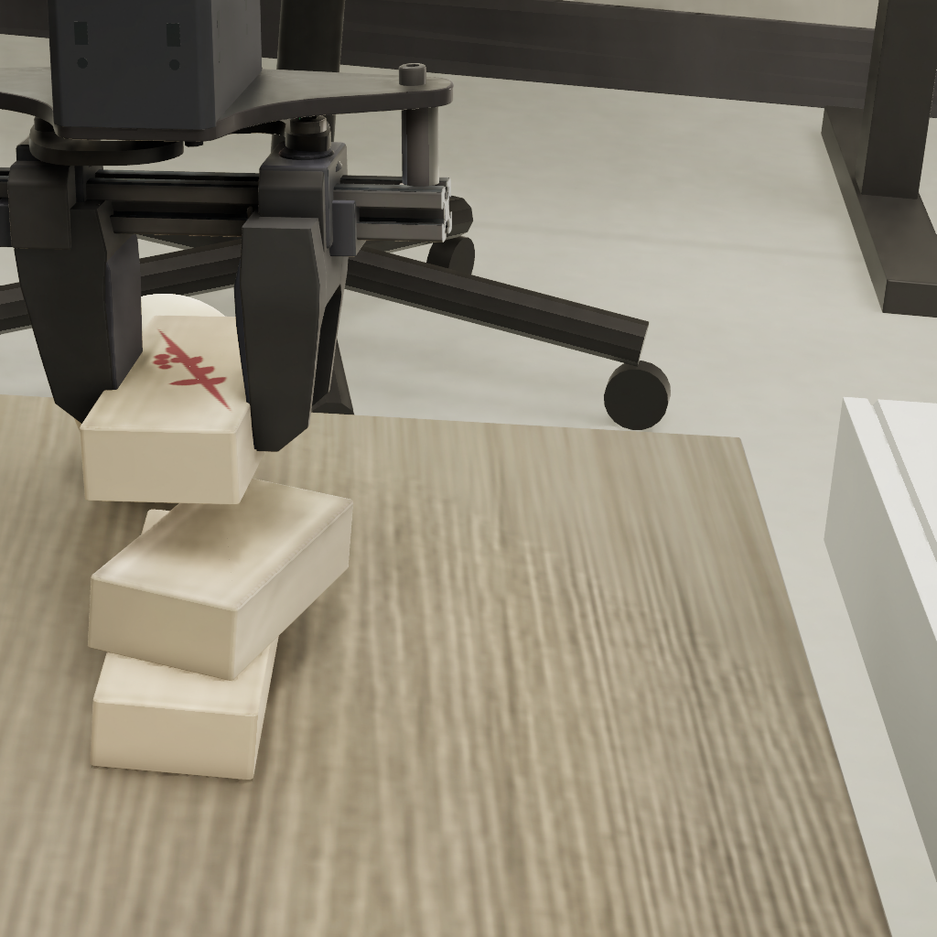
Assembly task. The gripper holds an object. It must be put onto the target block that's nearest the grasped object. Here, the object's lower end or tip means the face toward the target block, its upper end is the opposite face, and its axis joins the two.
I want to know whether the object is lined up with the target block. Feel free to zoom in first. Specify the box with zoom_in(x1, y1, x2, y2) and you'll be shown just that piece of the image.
zoom_in(0, 280, 510, 790)
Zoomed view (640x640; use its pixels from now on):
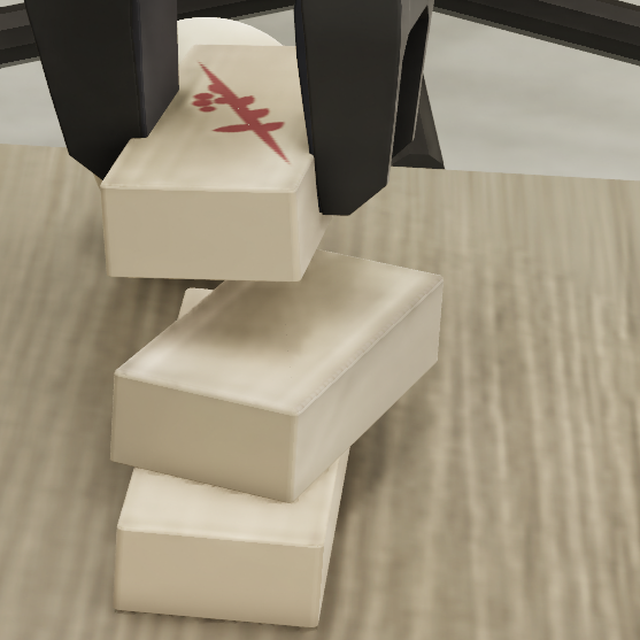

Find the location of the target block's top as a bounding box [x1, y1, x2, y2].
[108, 236, 448, 412]

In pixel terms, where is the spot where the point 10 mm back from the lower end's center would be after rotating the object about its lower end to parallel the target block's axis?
(250, 141)

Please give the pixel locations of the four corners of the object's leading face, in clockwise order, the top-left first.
(197, 129), (375, 133), (300, 283), (105, 277)

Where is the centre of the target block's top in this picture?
(284, 320)

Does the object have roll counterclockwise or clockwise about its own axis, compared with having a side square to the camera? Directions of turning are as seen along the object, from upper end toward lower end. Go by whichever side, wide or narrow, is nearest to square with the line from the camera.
Clockwise

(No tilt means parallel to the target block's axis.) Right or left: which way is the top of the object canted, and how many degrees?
Left, 7 degrees

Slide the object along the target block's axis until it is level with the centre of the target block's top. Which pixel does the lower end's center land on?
(240, 284)

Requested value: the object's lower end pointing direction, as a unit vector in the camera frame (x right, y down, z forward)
[0.03, 0.93, 0.38]

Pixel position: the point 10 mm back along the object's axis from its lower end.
(242, 141)

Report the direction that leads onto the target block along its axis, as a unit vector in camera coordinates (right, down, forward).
[-0.09, 0.93, 0.36]

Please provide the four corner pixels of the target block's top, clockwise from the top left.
(108, 369), (272, 236), (448, 274), (298, 412)

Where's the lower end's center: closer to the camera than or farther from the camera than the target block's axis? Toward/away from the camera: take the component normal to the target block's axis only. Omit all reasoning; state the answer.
Farther

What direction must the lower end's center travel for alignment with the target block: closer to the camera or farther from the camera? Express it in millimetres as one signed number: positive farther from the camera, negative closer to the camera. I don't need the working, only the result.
-13.1

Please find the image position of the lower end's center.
(246, 202)

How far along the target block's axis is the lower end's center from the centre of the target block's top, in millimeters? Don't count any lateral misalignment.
13.5 mm

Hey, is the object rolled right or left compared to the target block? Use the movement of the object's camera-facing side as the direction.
Right

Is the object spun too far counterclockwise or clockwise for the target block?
Counterclockwise

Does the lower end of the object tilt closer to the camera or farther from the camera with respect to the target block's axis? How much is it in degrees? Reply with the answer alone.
0°
